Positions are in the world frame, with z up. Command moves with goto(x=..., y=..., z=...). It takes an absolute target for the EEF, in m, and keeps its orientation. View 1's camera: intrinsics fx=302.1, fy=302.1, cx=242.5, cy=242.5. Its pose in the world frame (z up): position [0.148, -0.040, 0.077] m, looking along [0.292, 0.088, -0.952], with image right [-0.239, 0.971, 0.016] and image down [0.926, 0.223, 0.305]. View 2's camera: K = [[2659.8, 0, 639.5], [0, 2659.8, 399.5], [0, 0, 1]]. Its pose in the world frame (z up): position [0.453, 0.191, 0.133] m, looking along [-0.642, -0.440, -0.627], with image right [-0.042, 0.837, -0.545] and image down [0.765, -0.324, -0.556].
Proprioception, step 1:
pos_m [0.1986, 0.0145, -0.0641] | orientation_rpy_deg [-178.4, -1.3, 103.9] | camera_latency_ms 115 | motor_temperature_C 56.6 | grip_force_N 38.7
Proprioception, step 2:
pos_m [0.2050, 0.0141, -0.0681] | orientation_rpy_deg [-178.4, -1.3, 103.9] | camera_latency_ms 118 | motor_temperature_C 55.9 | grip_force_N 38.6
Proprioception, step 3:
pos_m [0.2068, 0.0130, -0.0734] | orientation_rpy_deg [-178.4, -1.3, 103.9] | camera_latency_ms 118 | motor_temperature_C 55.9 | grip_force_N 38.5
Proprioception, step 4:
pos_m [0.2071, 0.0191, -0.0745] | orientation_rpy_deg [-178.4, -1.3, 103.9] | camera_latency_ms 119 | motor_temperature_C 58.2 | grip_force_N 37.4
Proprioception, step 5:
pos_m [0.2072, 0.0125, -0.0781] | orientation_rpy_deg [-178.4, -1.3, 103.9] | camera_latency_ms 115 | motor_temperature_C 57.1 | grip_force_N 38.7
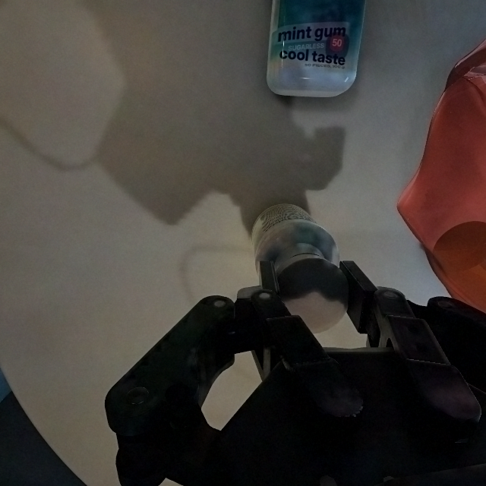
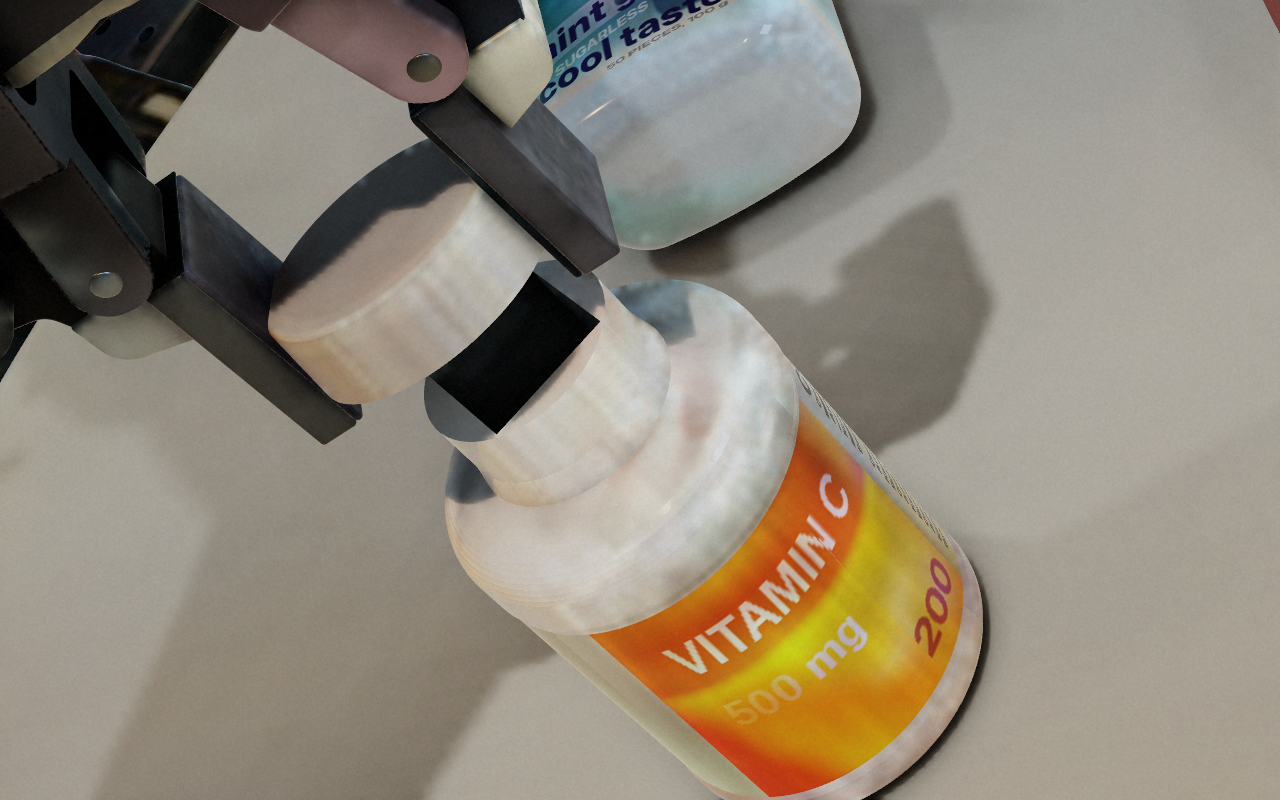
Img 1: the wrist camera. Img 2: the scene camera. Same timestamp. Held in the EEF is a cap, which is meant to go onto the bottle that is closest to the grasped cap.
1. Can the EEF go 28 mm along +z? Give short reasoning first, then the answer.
Now at [0.2072, 0.0125, -0.0781]
Move by [0.0000, 0.0000, 0.0280]
x: 0.2072 + 0.0000 = 0.2072
y: 0.0125 + 0.0000 = 0.0125
z: -0.0781 + 0.0280 = -0.0501
Answer: goto(x=0.2072, y=0.0125, z=-0.0501)
